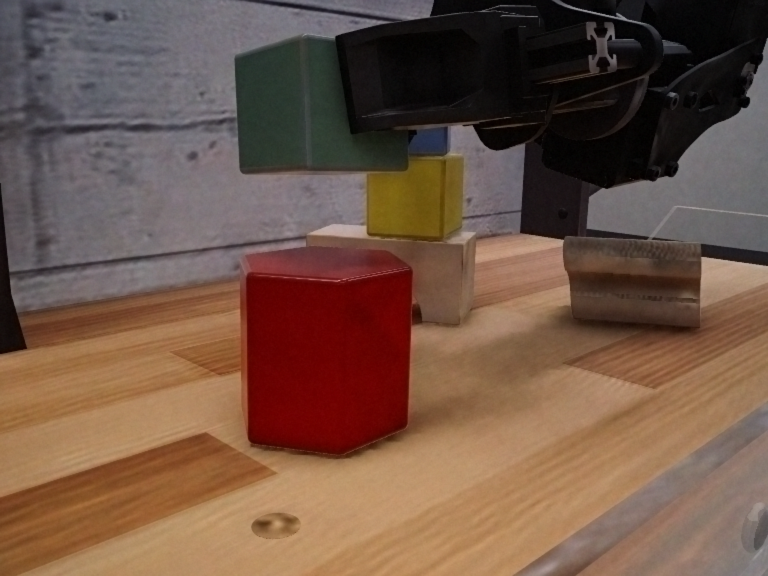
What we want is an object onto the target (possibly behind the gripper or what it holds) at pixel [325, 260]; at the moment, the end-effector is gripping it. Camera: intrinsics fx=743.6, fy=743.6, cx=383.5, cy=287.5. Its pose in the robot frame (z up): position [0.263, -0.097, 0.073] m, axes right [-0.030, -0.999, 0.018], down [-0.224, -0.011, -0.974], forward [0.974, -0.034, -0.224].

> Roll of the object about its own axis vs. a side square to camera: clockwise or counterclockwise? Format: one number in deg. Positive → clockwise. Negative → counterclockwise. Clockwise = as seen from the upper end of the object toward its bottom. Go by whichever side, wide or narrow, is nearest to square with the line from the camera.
-35
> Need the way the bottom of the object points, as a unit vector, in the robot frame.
[-0.10, -0.03, -0.99]
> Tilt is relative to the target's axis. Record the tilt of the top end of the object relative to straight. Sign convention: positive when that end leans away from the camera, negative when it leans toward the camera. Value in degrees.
6°
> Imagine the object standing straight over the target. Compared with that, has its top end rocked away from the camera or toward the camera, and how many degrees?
Away from the camera, 6 degrees.
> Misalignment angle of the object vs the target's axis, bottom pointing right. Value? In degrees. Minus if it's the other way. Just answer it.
1
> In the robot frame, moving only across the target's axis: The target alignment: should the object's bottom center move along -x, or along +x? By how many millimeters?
5.5 mm -x
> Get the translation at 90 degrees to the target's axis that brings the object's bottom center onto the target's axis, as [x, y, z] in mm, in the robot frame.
[-5.5, -0.7, 0.0]
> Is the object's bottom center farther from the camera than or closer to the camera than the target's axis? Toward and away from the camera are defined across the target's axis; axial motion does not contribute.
farther
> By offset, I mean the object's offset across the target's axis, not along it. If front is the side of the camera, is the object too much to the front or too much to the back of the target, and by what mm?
Too much to the back, 5.5 mm.
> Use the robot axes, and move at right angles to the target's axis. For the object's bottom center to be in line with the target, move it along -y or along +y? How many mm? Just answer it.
0.7 mm -y
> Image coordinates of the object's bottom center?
(323, 173)
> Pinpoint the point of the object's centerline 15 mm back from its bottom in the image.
(321, 108)
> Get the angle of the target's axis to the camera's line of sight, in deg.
79
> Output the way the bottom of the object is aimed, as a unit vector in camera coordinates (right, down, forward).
[0.01, 0.99, 0.13]
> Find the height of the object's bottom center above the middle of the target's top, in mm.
19.8
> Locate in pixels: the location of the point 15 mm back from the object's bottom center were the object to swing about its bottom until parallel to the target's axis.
(323, 108)
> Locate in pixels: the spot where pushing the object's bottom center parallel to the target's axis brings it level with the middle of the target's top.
(323, 255)
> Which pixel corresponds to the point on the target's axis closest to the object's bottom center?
(325, 175)
